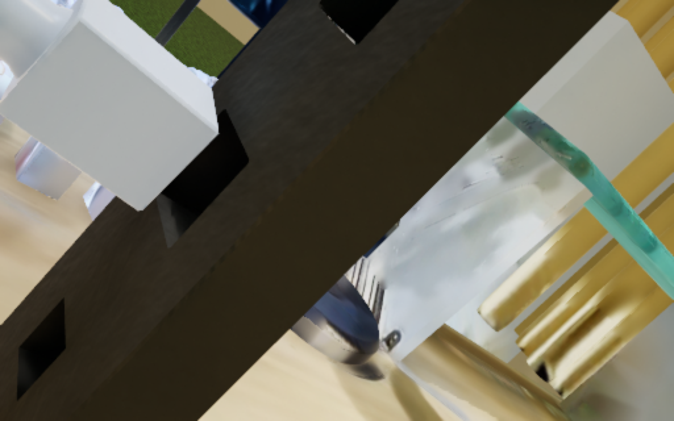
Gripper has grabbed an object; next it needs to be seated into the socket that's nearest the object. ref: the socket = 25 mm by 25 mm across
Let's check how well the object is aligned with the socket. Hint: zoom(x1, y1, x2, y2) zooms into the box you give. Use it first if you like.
zoom(0, 0, 380, 380)
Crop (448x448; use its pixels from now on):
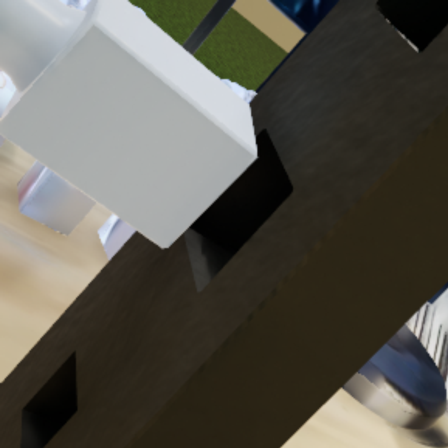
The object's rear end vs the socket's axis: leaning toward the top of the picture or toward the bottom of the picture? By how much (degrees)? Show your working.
Leading end at (210, 175)
30 mm back along its center line: (68, 64)
If it were straight, that would be at (63, 76)
The difference has a component of 13.3 px toward the top of the picture
At about 6.2 px/mm, that's 13.3 / 6.2 = 2.1 mm
Its rear end leans asin(2.1 / 30) = 4° that way, so its leading end points toward the bottom of the picture
Answer: 4 degrees up
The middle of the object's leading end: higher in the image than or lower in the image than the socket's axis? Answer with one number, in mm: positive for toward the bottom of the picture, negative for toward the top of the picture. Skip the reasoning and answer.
-2.4
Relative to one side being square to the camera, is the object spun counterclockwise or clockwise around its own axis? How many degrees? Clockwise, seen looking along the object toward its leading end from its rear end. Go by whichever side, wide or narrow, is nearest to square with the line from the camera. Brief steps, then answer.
Across its leading end, its midline runs from (167, 220) to (256, 129)
Square to the camera, that would run from (168, 227) to (252, 123)
So it's rolled about 18° clockwise
Answer: 18 degrees clockwise
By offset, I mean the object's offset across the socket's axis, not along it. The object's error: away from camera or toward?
Away from the camera.
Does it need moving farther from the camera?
No.
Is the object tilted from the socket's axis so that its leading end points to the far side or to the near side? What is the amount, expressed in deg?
6 degrees to the near side
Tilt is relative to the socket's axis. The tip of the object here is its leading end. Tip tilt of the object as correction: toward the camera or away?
As correction, the tip should be tilted 6° away from the camera.
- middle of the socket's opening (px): (233, 206)
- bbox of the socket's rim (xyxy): [180, 126, 294, 294]
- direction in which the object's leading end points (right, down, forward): [0.67, 0.56, 0.48]
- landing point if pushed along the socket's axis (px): (232, 189)
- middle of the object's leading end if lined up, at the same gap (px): (211, 192)
